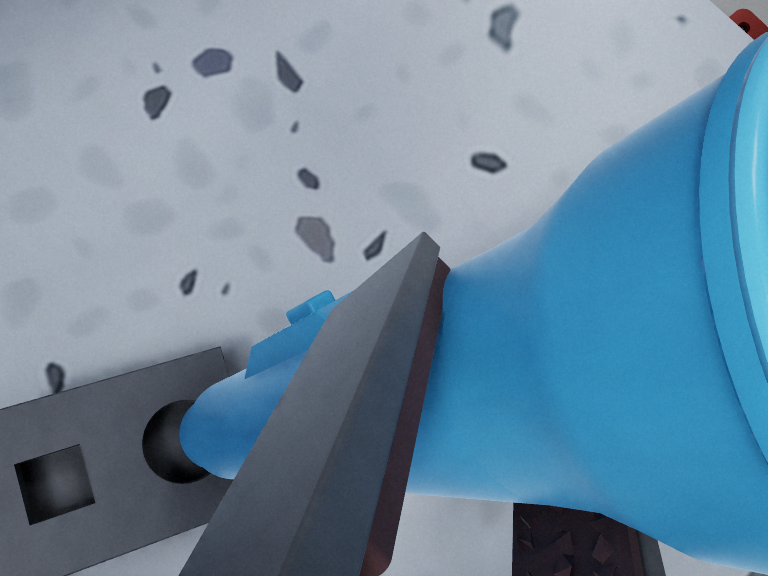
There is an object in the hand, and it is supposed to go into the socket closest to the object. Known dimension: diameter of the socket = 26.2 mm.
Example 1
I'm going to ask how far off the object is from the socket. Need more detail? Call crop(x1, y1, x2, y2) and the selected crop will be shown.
crop(50, 290, 300, 540)
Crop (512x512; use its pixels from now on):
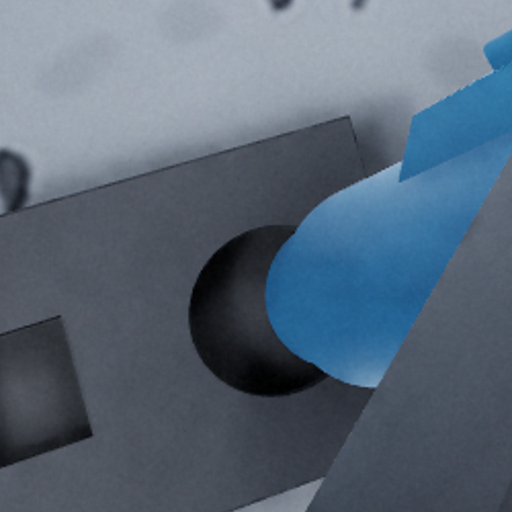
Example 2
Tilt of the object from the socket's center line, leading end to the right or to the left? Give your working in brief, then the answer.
Leading end at (336, 292)
30 mm back along its center line: (399, 279)
If it were straight, that would be at (356, 286)
The difference has a component of 43.4 px to the right
At about 7.34 px/mm, that's 43.4 / 7.34 = 5.9 mm
Its tail end leans asin(5.9 / 30) = 11° that way, so its leading end points to the left
=> left
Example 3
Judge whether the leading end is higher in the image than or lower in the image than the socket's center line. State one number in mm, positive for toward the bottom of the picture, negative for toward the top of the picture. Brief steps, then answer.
Leading end at (336, 292), socket at (277, 309)
Gap along the axis ≈ 2.8 mm
Pushed straight in, it lands at (334, 292)
Its miss has a component of 17.2 px toward the top of the picture
Scale that way ≈ 6.53 px/mm
Offset = 17.2 / 6.53 = 2.6 mm
=> -2.6
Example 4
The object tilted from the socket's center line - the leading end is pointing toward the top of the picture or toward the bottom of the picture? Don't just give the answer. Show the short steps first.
Leading end at (336, 292)
30 mm back along its center line: (399, 279)
If it were straight, that would be at (356, 286)
The difference has a component of 7.7 px toward the top of the picture
At about 7.39 px/mm, that's 7.7 / 7.39 = 1.0 mm
Its tail end leans asin(1.0 / 30) = 2° that way, so its leading end points toward the bottom of the picture
=> down
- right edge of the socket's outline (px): (363, 310)
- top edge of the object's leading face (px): (339, 219)
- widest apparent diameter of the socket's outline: 178 px
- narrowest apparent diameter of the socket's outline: 167 px
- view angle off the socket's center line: 3°
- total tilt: 12°
